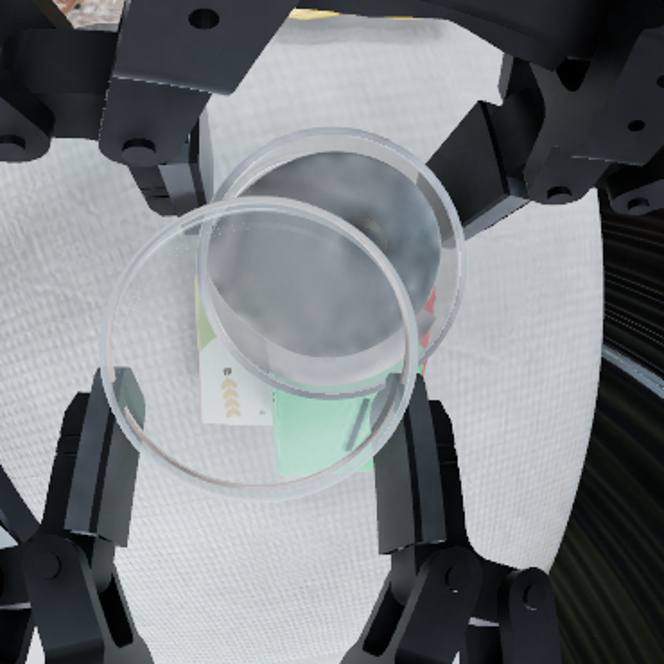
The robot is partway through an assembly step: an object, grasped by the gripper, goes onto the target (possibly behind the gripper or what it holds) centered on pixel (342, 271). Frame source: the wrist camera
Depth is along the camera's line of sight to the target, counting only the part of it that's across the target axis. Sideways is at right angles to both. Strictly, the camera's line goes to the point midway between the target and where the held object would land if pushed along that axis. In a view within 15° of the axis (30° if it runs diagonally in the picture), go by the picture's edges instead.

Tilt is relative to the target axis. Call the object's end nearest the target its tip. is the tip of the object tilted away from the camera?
yes
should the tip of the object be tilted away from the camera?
no
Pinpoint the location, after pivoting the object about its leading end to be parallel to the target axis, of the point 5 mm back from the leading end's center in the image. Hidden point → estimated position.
[260, 368]
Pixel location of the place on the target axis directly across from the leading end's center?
[348, 275]
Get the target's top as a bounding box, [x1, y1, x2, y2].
[195, 124, 469, 402]
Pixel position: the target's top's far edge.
[392, 388]
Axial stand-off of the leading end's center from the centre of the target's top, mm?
5.0 mm
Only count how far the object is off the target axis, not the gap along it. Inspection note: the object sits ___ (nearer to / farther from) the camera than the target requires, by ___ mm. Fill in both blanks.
Farther from, 7.0 mm
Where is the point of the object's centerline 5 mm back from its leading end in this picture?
[260, 366]
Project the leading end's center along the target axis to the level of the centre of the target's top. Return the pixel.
[258, 349]
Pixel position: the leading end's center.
[259, 358]
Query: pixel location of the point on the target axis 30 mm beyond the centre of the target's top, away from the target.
[392, 309]
